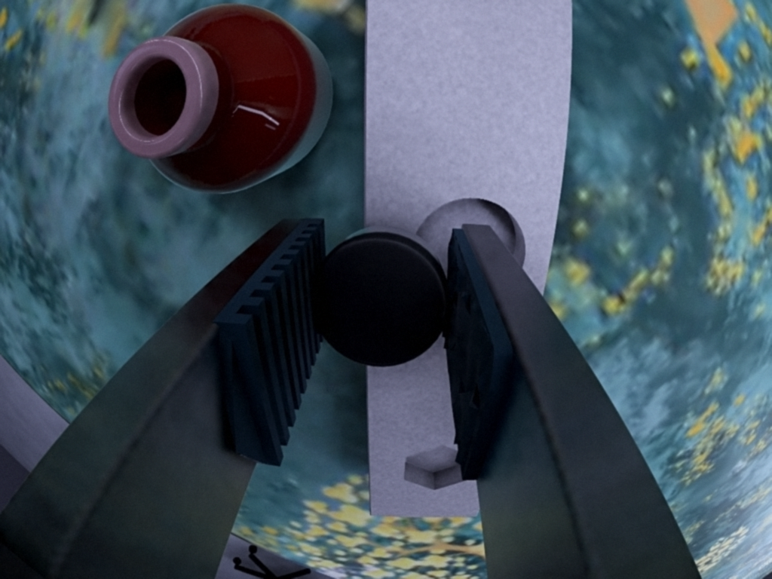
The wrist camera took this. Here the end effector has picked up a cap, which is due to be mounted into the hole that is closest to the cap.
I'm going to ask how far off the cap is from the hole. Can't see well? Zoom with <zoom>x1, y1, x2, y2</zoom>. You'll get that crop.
<zoom>160, 80, 550, 470</zoom>
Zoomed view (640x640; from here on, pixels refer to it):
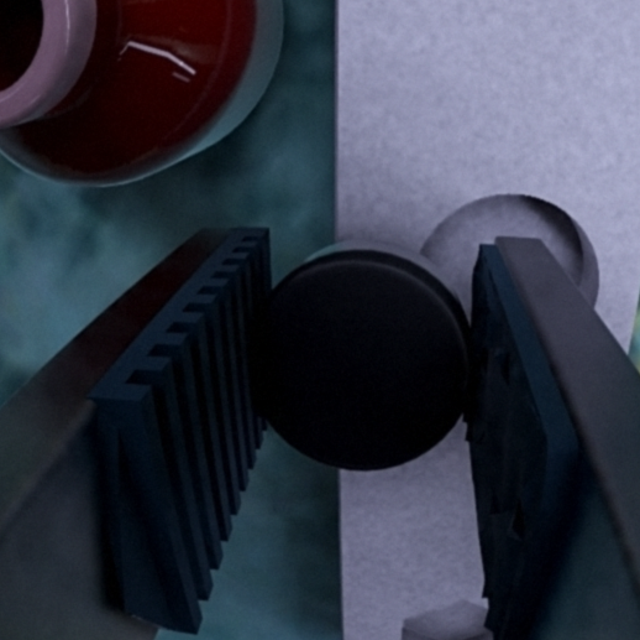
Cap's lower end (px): (366, 339)
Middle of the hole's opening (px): (507, 288)
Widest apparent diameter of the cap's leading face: 199 px
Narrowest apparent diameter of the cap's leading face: 192 px
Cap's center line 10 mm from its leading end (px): (362, 359)
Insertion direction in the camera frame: [0.05, -0.44, 0.90]
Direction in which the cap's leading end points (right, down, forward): [0.05, -0.23, 0.97]
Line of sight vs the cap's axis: 13 deg
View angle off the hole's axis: 23 deg
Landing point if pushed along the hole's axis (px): (369, 317)
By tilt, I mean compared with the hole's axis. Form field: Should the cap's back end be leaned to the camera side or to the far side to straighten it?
The back end should be leaned 12° to the far side.
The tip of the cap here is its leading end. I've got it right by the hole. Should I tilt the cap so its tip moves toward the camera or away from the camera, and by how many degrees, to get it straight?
Tip toward the camera, 12°
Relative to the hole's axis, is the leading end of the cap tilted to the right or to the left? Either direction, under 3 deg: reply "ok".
ok
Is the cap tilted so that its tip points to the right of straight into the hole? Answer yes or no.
no
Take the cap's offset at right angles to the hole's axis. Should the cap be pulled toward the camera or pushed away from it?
pulled
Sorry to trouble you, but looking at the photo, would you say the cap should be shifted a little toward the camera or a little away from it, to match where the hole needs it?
toward
